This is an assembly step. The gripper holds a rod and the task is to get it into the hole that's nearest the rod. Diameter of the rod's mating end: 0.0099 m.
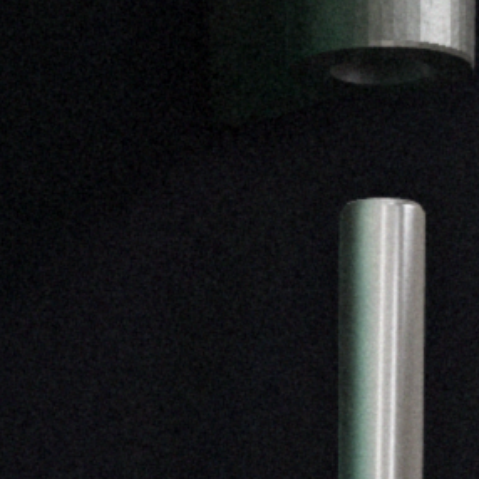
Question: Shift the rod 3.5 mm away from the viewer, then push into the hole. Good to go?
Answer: Not yet. Swing the rod's rear end 4° away from the viewer, pivoting on its leading end. Then make that move, and push it straight in.
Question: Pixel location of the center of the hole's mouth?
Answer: (380, 71)
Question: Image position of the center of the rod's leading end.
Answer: (382, 205)
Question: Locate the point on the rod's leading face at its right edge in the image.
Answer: (425, 205)
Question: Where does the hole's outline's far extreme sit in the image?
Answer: (380, 84)
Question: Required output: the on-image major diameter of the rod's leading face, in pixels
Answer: 86
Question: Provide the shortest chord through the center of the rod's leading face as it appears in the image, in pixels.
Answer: 19
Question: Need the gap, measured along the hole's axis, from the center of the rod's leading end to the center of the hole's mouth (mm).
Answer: 15.6
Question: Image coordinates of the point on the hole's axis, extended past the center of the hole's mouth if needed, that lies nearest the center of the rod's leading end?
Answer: (380, 210)
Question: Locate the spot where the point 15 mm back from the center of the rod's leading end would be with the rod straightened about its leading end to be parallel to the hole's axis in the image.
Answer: (383, 338)
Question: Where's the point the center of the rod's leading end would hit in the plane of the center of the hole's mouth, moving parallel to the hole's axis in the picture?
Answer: (382, 63)
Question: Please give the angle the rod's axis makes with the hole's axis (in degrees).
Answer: 4
